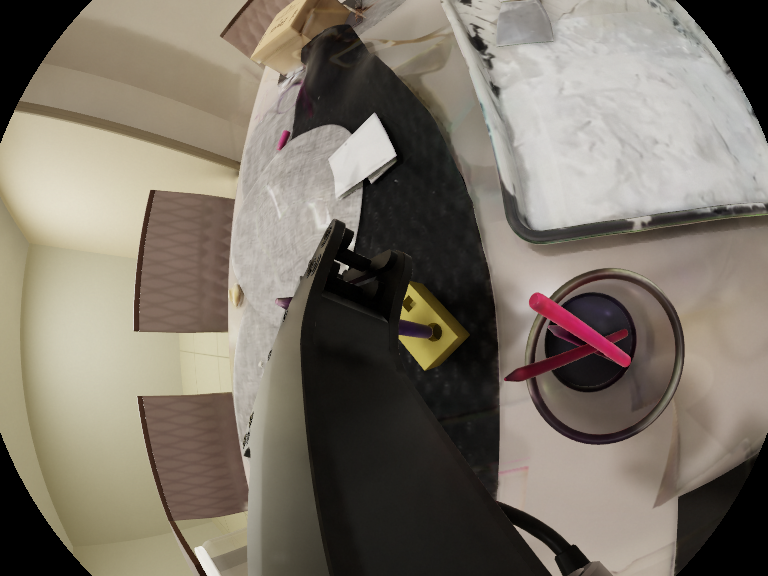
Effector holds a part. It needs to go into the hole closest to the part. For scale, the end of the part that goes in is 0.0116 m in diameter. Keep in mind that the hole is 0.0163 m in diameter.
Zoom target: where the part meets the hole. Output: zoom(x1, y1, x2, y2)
zoom(390, 290, 490, 390)
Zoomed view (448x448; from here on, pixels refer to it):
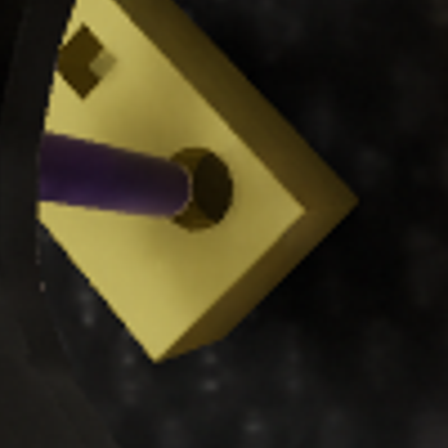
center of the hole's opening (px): (194, 189)
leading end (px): (171, 189)
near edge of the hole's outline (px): (233, 184)
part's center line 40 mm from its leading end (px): (51, 168)
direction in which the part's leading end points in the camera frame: [0.62, 0.21, 0.76]
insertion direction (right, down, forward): [0.58, 0.09, 0.81]
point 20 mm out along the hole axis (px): (145, 194)
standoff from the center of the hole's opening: 4 mm
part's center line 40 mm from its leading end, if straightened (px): (59, 200)
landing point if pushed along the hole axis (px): (181, 188)

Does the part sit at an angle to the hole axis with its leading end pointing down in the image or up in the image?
down

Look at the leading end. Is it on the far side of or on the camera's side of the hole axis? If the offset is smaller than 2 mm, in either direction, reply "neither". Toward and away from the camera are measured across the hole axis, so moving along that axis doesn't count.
far side

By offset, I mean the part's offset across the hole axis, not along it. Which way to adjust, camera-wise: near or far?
Near.
